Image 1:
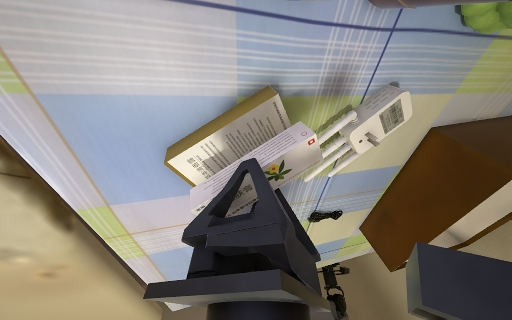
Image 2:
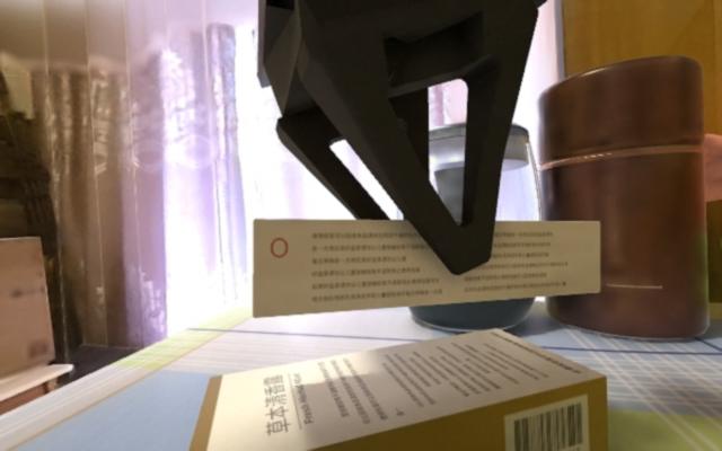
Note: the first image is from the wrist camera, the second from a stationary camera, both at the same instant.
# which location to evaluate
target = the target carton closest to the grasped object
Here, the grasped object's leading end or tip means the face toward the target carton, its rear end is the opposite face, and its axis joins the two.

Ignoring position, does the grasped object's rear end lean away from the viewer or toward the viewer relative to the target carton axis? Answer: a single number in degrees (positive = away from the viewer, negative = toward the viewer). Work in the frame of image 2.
2
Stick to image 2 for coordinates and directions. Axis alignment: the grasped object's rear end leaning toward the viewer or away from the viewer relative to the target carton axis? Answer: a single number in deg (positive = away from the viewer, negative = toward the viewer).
2
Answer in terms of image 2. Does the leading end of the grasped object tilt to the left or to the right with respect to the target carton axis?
left
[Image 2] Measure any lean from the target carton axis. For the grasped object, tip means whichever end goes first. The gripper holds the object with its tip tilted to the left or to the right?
The tip is tilted to the left.
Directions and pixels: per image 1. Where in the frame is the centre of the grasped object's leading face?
(252, 167)
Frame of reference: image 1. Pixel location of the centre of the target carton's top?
(233, 149)
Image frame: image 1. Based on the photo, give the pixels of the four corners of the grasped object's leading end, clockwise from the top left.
(189, 189), (300, 120), (309, 146), (211, 206)
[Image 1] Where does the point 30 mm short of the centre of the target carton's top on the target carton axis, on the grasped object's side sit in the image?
(238, 165)
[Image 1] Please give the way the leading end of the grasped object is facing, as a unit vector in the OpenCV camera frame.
[-0.30, -0.57, 0.77]
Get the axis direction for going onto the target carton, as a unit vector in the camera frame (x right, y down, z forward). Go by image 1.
[-0.26, -0.60, 0.76]
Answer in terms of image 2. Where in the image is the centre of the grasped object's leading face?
(429, 293)
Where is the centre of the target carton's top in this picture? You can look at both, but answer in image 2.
(397, 376)
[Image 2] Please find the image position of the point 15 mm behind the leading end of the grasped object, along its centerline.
(429, 253)
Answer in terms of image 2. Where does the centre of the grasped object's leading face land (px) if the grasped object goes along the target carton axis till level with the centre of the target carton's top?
(433, 380)
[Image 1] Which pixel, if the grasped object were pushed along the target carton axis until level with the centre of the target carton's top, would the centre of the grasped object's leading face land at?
(245, 149)
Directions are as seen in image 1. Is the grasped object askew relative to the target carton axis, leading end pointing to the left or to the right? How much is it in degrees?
left, 3°
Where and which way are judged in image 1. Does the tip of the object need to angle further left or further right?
Further right
